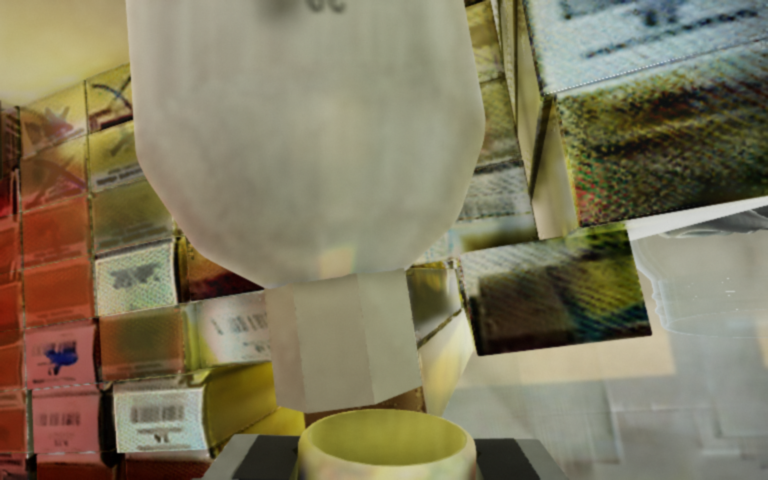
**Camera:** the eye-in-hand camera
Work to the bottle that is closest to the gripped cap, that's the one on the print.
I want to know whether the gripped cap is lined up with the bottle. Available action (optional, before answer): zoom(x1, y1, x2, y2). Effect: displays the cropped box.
zoom(210, 110, 580, 480)
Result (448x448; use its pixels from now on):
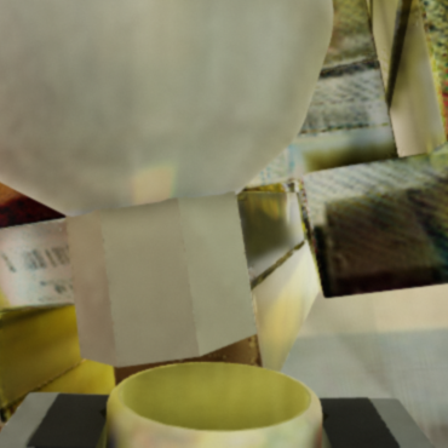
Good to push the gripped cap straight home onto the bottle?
No. Tilt the gripped cap's tail end 10° to the right, pivoting on its leading end. Shift the gripped cap 5.3 mm to the left and 2.2 mm nearer to the camera. Then slide it straight on.
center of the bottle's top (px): [173, 336]
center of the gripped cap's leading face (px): [214, 390]
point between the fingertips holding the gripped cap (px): [212, 431]
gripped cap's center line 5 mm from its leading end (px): [213, 423]
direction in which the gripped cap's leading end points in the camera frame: [0.02, -0.99, 0.13]
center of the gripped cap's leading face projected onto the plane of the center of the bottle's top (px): [205, 327]
